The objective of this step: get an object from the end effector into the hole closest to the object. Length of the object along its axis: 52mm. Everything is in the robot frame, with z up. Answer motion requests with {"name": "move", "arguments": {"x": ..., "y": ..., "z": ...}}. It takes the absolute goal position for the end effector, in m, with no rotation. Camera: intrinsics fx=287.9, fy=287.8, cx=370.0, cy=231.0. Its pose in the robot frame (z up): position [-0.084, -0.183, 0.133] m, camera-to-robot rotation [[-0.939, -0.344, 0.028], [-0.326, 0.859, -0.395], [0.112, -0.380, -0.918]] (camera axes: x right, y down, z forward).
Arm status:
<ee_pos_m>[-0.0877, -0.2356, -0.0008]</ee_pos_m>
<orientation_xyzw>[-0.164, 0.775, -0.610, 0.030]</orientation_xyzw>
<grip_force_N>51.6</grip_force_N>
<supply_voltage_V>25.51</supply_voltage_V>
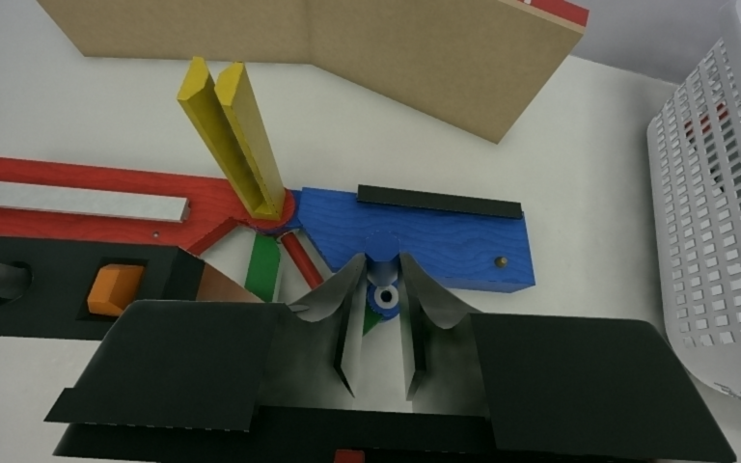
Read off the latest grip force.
51.6 N
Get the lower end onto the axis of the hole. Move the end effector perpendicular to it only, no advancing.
{"name": "move", "arguments": {"x": -0.0929, "y": -0.2346, "z": -0.0008}}
